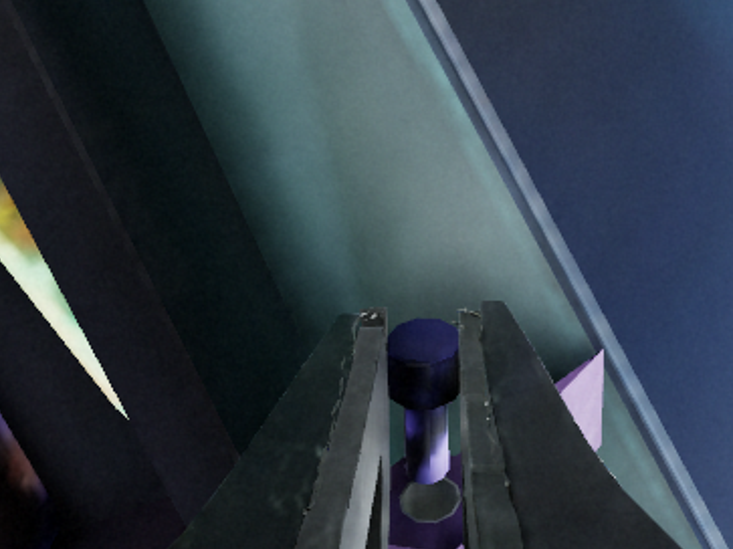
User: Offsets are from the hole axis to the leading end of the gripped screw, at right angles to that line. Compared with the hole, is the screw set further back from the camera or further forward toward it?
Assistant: Further back
